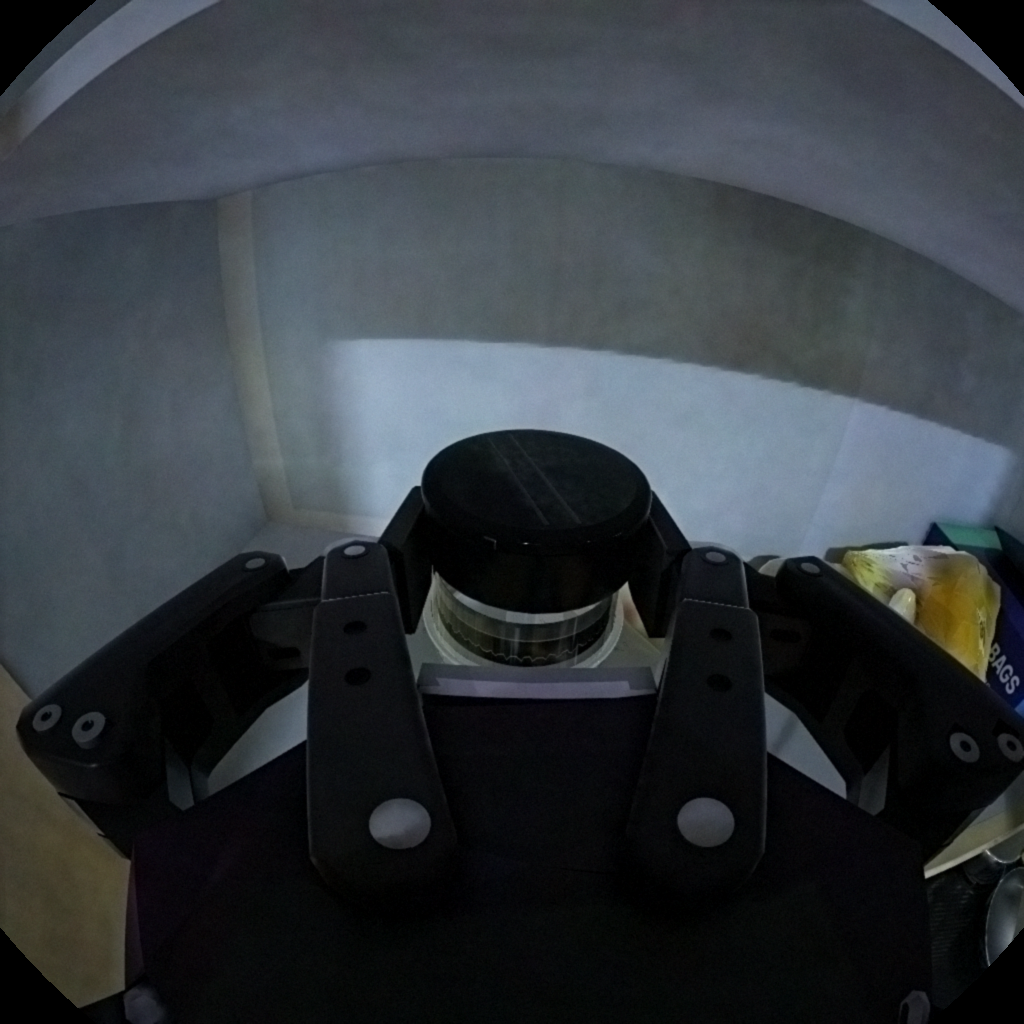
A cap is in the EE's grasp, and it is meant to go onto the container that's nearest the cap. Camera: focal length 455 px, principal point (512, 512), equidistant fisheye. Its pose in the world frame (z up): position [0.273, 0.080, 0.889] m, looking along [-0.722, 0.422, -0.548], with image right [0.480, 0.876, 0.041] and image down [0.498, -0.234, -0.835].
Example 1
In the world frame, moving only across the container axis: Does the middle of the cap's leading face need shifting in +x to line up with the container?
Yes

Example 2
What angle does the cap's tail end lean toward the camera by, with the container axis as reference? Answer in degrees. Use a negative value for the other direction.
0

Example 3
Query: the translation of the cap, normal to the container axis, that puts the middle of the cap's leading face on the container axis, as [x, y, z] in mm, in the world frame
[3.0, -3.0, 0.0]
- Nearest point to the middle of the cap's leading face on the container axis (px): (528, 548)

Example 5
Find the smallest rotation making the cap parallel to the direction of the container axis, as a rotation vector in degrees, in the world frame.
[0, 0, 0]
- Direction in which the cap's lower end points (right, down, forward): [-0.04, 0.84, 0.55]
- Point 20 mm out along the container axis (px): (532, 489)

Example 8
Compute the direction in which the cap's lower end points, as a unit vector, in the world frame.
[0.00, 0.00, -1.00]

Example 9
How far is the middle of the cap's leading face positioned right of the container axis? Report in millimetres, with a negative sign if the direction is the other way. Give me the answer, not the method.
0.9

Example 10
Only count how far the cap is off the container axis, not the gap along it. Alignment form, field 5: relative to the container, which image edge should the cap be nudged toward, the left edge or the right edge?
Left edge

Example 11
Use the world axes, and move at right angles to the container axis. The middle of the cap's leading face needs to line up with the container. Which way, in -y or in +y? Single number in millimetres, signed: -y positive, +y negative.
3.0
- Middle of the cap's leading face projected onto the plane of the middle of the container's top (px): (531, 548)
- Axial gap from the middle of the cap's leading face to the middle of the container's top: 3.1 mm
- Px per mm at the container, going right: 3.9

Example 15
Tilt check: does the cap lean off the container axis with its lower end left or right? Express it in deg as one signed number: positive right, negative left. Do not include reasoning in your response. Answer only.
0

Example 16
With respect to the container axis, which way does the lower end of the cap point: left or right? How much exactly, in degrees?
0°
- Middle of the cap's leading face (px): (532, 538)
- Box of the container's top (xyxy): [431, 506, 622, 629]
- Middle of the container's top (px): (527, 557)

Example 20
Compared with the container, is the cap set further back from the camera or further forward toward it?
Further back
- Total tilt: 0°
